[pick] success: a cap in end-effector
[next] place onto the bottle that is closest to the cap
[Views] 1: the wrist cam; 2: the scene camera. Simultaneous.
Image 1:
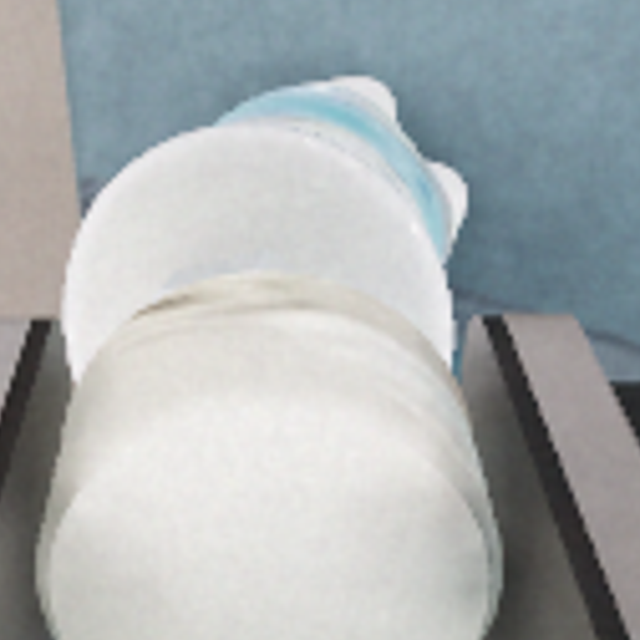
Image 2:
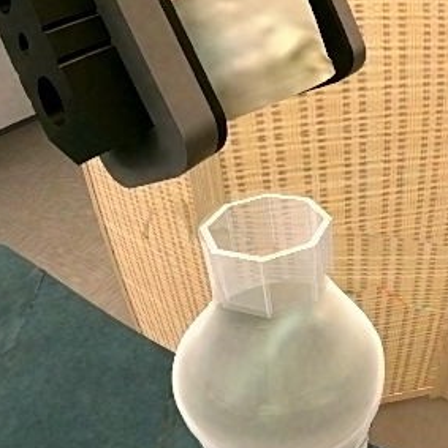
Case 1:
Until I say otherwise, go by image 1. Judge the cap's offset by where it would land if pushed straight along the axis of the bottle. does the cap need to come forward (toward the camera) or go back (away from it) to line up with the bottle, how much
back, 3.5 mm
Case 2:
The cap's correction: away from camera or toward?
Away from the camera.
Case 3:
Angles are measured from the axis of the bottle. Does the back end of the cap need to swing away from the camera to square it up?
No
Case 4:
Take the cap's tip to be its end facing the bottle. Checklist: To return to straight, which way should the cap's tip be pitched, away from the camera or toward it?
The tip should be pitched 12° away from the camera.
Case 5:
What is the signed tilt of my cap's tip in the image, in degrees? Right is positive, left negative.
-7°
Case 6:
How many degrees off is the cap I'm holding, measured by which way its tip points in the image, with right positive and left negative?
-7°
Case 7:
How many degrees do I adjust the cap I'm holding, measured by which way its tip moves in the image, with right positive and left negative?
7°
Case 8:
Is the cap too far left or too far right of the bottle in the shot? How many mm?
Right, 4.0 mm
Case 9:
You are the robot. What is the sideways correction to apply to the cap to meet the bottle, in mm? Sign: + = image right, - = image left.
-4.0 mm
